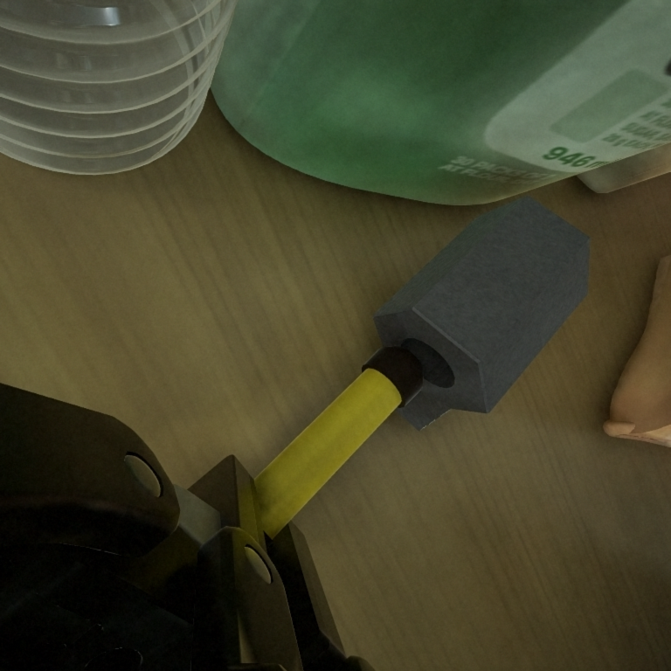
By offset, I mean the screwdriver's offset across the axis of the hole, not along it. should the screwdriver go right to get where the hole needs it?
yes

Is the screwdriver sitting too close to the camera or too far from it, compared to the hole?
Too far

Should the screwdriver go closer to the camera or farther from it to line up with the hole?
Closer

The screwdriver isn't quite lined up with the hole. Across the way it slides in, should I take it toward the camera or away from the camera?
toward
